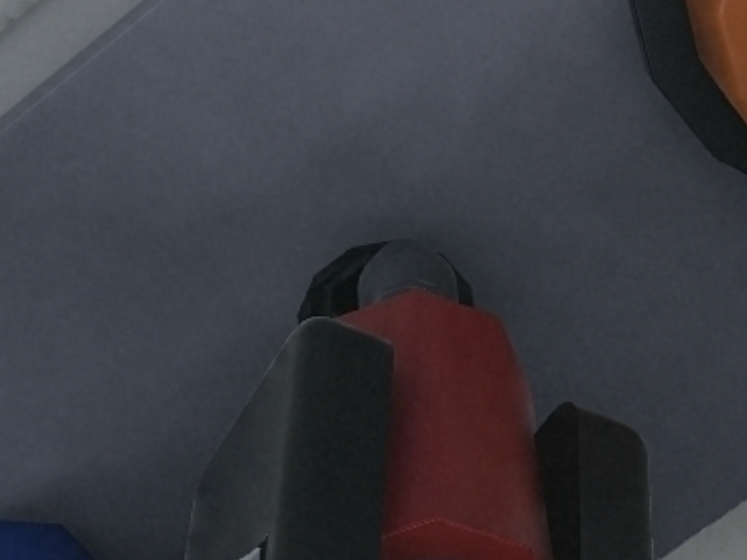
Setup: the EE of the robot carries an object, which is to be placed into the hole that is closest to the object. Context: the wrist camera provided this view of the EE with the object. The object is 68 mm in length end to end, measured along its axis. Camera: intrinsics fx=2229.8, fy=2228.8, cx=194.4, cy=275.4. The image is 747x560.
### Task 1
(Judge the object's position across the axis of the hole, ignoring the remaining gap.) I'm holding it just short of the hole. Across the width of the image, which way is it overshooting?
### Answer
To the right.

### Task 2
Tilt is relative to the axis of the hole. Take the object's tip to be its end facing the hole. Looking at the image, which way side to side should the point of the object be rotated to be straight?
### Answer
Left

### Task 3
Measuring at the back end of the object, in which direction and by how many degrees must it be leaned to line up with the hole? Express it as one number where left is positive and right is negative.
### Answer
-5°

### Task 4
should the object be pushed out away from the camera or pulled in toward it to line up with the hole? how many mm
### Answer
pushed out away from the camera, 6.5 mm

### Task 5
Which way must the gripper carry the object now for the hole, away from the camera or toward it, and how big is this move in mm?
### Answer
Away from the camera, 6.5 mm.

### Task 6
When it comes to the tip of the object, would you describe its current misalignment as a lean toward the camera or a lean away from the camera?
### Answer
Toward

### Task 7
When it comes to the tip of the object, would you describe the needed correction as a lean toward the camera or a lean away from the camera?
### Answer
Away

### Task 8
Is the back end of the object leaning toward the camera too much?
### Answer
No
